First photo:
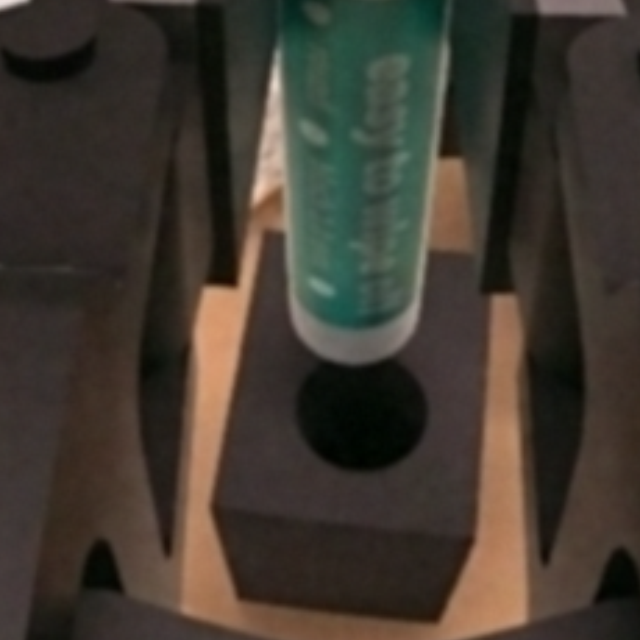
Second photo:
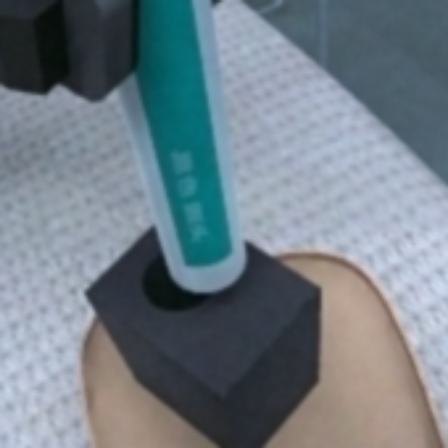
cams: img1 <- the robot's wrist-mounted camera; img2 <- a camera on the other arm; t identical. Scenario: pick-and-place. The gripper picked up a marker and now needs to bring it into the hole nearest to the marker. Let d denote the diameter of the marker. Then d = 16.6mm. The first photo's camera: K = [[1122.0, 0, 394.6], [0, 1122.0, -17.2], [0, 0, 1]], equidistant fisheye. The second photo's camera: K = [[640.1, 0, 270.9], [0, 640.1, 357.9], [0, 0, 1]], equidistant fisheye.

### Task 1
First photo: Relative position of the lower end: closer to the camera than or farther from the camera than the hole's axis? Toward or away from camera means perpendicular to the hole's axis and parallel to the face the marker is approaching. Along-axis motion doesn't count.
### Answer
farther
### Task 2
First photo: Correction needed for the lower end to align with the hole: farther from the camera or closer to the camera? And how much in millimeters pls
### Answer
closer, 9.3 mm
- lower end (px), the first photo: (354, 309)
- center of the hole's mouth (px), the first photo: (361, 410)
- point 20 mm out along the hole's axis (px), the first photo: (366, 347)
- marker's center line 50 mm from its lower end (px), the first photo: (362, 56)
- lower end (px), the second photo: (207, 261)
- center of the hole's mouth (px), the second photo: (179, 278)
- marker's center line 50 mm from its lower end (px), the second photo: (167, 78)
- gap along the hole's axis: 12.3 mm
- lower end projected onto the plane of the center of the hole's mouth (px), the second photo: (215, 291)
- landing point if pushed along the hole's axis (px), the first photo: (352, 349)
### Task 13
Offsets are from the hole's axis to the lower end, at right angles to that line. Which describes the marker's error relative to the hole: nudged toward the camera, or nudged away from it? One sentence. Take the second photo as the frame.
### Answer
It's nudged toward the camera.
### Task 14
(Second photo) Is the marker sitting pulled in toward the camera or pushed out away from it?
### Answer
Pulled in toward the camera, 6.3 mm.
